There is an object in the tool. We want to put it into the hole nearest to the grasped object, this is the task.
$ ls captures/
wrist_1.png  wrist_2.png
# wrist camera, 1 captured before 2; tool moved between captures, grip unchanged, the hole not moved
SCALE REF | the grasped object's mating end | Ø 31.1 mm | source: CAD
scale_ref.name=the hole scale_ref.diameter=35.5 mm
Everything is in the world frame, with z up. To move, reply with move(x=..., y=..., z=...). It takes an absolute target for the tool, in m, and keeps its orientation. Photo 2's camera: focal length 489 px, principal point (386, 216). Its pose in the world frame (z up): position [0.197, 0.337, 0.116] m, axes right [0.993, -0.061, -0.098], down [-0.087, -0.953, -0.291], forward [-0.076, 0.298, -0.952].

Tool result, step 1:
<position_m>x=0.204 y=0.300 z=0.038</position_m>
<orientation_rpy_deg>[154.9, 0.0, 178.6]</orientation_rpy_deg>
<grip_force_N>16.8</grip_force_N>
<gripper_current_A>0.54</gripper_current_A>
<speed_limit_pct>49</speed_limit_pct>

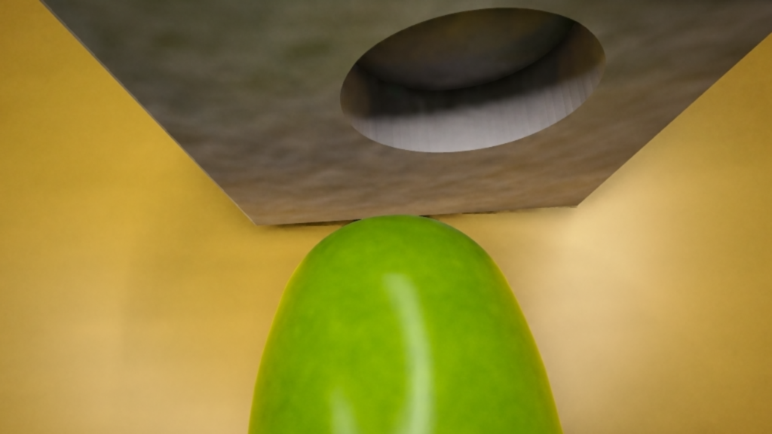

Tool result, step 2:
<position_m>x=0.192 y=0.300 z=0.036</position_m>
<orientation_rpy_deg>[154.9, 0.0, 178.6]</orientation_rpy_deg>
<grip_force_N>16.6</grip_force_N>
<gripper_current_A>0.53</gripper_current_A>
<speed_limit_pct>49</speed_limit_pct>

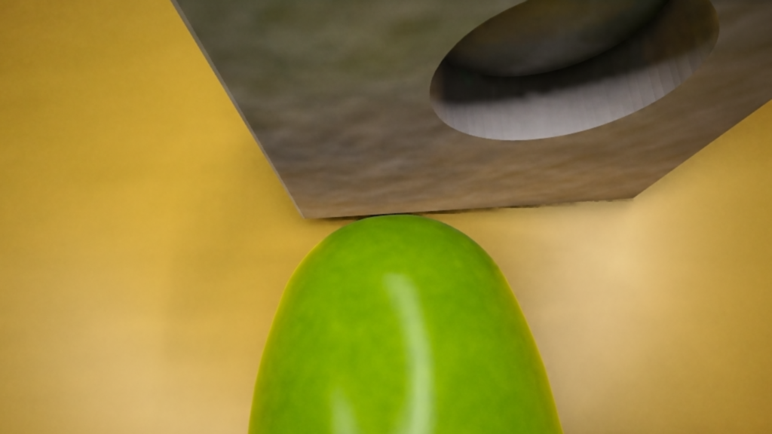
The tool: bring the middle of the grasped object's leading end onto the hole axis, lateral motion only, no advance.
move(x=0.216, y=0.300, z=0.040)

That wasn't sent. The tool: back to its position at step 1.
move(x=0.204, y=0.300, z=0.038)

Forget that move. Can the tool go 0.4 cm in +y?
move(x=0.192, y=0.304, z=0.036)
